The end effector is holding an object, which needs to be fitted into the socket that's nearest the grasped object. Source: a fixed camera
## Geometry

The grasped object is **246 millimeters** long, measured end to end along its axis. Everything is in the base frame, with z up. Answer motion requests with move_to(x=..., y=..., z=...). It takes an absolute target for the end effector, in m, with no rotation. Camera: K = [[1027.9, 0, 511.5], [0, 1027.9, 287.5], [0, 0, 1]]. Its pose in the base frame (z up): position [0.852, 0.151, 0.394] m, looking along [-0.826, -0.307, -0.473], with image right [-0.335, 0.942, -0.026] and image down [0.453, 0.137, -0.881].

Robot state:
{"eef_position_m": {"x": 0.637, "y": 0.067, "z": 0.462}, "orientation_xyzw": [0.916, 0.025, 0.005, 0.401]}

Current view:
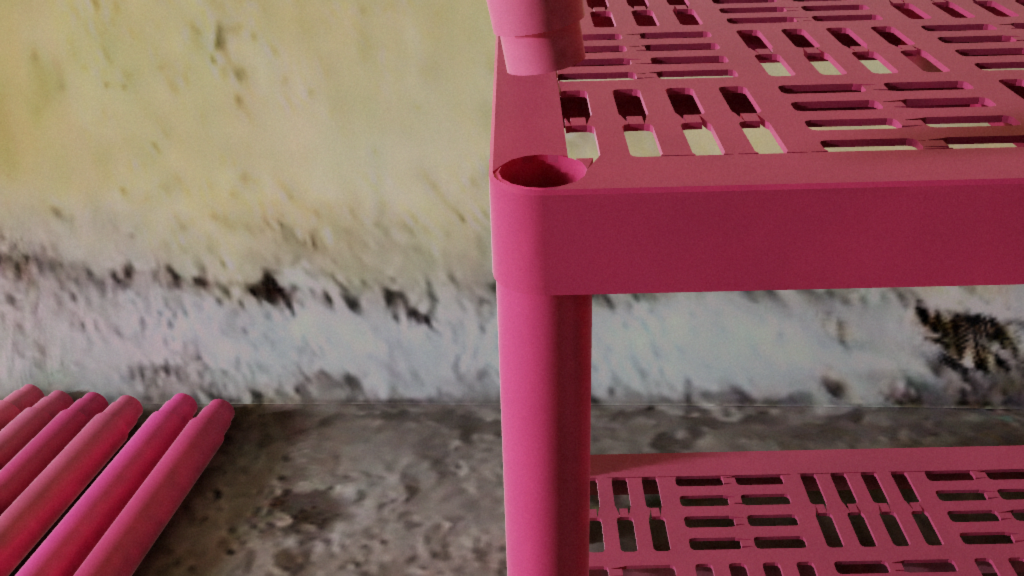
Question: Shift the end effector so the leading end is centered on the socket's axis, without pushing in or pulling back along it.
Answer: move_to(x=0.631, y=0.064, z=0.462)

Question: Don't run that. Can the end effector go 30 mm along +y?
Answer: move_to(x=0.637, y=0.097, z=0.462)
